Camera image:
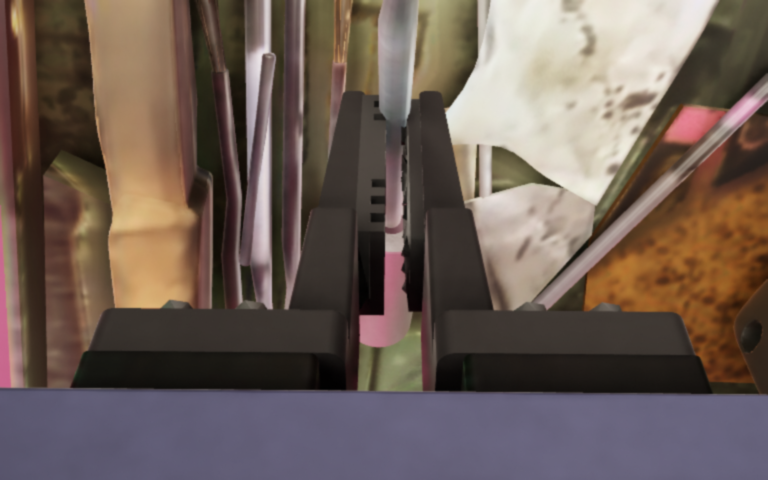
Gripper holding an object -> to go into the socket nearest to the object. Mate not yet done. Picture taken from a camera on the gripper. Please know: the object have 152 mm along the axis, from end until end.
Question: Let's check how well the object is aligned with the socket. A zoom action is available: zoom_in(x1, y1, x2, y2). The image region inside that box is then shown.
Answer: zoom_in(290, 100, 460, 270)
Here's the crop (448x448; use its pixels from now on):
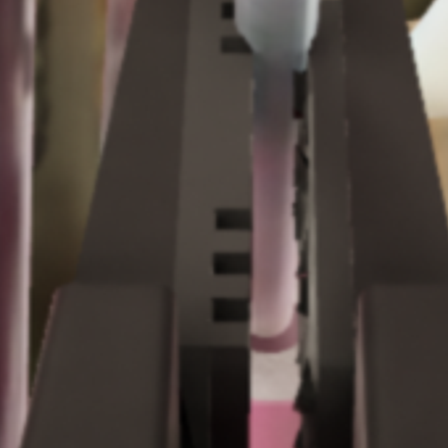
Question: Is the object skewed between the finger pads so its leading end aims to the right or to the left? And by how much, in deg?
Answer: 0 deg
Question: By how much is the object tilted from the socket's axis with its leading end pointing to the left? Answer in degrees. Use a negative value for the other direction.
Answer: -2
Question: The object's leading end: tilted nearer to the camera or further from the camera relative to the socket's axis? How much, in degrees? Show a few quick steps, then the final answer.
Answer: If it were straight, the object would be seen about 40° from end-on
It's seen about 18° from end-on
Its back end leans 40 - 18 = 22° nearer to the camera, so its leading end points further from the camera
So: further, 22 deg
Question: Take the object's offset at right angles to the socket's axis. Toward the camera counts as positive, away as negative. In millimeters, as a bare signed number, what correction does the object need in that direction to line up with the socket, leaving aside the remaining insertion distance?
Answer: -1.0
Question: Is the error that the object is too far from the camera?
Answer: No
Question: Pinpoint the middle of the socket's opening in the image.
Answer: [266, 321]
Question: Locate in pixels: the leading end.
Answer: [265, 311]
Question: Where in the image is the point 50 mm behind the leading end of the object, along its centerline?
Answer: [268, 84]
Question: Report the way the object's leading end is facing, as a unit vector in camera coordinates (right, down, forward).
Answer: [0.00, 0.28, 0.96]
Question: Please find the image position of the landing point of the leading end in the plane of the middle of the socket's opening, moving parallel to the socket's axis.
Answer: [263, 329]
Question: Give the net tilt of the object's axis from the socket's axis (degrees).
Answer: 23 deg
